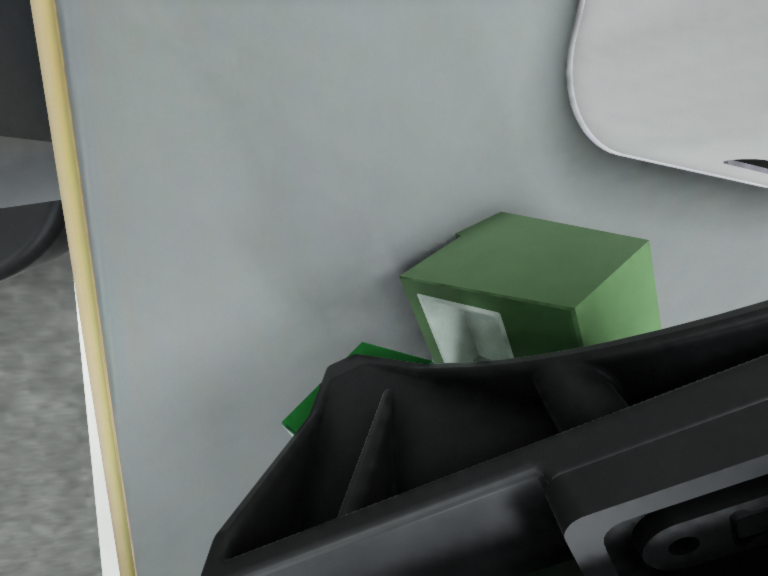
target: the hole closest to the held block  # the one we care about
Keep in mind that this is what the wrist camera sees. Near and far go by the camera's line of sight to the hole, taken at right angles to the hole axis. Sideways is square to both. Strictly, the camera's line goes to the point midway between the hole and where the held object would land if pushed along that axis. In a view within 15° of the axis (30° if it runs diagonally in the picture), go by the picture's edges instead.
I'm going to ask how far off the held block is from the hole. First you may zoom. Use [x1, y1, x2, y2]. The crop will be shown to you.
[330, 290, 590, 550]
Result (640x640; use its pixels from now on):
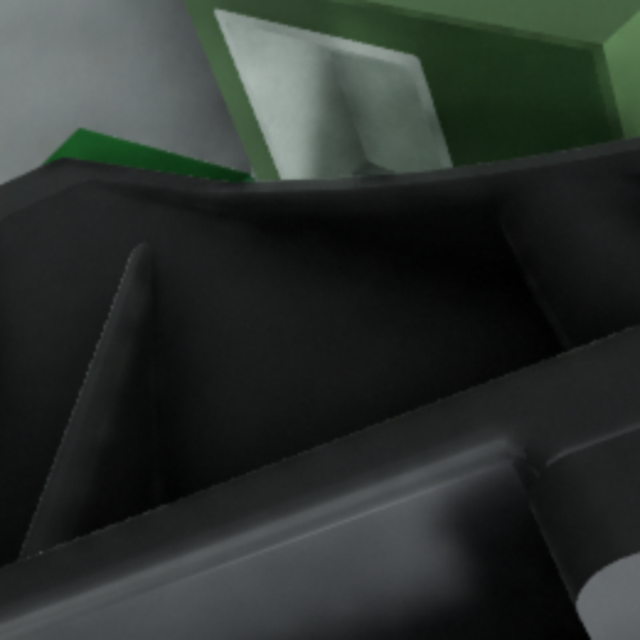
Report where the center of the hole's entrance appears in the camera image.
[347, 154]
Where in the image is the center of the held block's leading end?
[220, 246]
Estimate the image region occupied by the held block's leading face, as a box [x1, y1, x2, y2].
[79, 124, 378, 382]
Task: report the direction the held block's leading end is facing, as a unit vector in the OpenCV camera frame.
[0.65, -0.61, 0.45]
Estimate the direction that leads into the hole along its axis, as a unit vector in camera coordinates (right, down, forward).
[0.77, -0.50, 0.40]
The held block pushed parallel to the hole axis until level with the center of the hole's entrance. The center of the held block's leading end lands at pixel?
[333, 153]
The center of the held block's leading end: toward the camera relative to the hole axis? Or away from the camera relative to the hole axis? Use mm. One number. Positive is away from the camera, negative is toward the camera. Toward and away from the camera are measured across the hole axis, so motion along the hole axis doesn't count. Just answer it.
3.2
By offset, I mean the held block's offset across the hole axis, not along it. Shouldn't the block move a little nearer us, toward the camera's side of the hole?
Yes
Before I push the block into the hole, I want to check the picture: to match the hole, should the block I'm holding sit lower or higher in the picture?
lower
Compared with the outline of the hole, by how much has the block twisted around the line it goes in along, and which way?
Anticlockwise, 2°.
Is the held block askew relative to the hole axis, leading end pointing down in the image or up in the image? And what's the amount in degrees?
10° up
